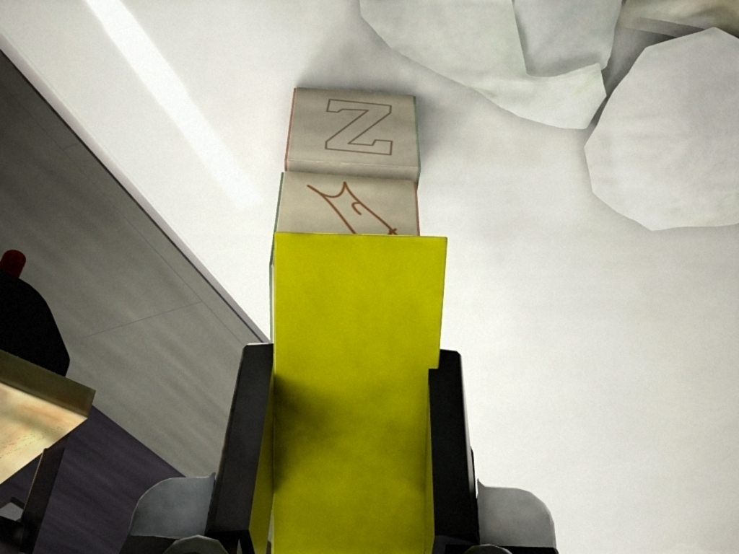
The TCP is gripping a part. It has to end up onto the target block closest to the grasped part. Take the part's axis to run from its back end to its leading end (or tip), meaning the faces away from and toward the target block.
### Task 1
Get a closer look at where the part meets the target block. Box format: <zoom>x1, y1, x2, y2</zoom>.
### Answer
<zoom>110, 200, 460, 550</zoom>
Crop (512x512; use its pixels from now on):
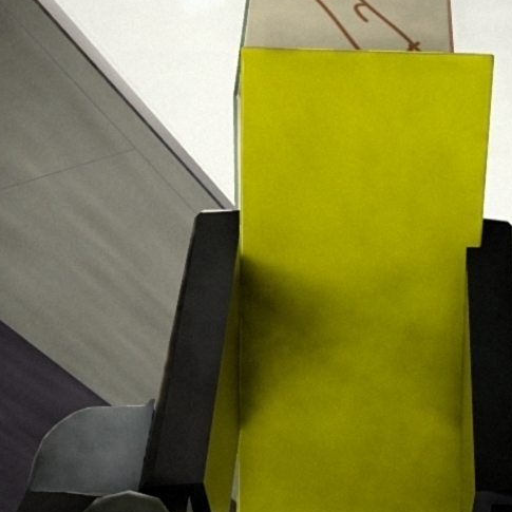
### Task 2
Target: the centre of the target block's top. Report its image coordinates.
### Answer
(339,172)
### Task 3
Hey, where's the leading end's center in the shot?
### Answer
(361,235)
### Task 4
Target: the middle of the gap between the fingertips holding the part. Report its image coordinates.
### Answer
(360,255)
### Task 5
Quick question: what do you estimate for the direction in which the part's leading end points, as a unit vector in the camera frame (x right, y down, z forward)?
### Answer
[0.01, -0.61, 0.79]
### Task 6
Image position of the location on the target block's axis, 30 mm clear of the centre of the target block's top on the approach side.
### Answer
(333,358)
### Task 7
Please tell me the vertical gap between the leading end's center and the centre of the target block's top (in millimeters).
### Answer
12.6 mm
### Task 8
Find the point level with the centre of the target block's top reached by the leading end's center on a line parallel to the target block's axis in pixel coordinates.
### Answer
(362,163)
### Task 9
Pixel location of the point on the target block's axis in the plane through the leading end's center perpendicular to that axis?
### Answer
(337,244)
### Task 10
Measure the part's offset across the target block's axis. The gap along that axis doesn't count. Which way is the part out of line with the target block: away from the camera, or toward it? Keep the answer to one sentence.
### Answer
It is out of line toward the camera.
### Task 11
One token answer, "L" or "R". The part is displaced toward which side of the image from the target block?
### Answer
R
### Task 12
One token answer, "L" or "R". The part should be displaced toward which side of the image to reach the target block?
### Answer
L
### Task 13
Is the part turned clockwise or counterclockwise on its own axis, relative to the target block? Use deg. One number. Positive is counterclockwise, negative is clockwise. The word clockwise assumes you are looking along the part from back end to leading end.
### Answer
3
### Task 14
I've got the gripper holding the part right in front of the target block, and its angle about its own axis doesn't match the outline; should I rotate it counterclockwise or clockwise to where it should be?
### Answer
Rotate it 3° clockwise.
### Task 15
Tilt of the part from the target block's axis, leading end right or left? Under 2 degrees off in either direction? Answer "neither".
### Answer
neither
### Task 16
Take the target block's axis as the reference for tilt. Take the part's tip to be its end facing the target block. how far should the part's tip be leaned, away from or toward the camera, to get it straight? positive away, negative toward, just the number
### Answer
-10°
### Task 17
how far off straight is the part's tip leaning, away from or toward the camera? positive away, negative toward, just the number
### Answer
+10°
